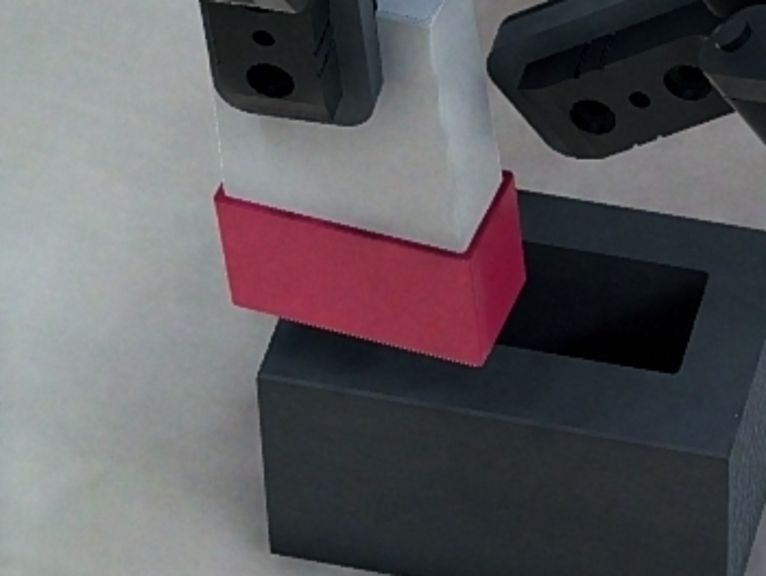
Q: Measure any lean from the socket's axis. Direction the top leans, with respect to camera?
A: Toward the camera.
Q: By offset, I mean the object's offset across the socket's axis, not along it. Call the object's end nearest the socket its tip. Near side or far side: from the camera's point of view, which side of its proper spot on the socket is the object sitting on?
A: Near side
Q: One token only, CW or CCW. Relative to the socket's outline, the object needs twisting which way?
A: CCW
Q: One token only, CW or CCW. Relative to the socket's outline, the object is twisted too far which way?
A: CW
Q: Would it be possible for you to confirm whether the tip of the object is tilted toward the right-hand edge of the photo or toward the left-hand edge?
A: It is tilted toward the right-hand edge.
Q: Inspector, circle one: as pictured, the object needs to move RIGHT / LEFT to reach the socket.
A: Right
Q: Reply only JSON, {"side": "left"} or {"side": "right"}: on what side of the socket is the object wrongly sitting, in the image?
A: {"side": "left"}
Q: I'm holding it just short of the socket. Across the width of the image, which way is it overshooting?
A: To the left.
